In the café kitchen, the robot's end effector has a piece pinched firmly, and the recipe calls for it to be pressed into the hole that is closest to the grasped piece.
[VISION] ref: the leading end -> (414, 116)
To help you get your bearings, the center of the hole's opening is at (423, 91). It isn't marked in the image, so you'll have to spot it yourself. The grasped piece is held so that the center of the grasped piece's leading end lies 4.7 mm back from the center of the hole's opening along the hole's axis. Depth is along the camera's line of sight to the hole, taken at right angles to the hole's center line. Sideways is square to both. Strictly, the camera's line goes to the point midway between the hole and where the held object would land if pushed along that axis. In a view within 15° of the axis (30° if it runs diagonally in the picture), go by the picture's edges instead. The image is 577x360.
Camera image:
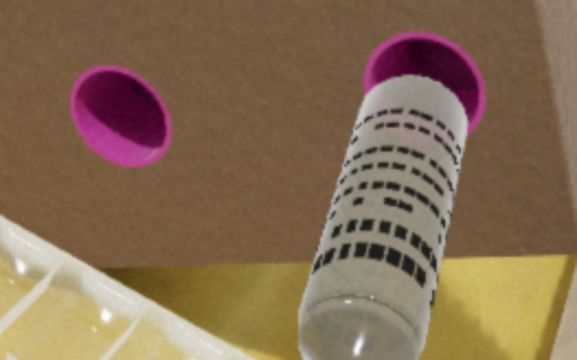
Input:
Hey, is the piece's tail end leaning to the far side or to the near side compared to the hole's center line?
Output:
far side
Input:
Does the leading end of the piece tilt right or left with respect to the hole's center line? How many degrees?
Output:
left, 12°
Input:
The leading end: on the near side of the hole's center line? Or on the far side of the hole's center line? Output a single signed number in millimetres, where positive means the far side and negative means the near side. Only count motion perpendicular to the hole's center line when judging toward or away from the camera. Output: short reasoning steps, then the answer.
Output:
Leading end at (414, 116), hole at (423, 91)
Gap along the axis ≈ 4.7 mm
Pushed straight in, it lands at (422, 103)
Its miss has a component of 10.8 px to the far side
Scale that way ≈ 5.21 px/mm
Offset = 10.8 / 5.21 = 2.1 mm
Final answer: 2.1
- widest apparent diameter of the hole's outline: 114 px
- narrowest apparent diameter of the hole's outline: 99 px
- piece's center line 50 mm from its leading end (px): (361, 330)
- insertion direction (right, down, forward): [0.37, -0.52, 0.77]
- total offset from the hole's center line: 2.3 mm
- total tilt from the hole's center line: 12°
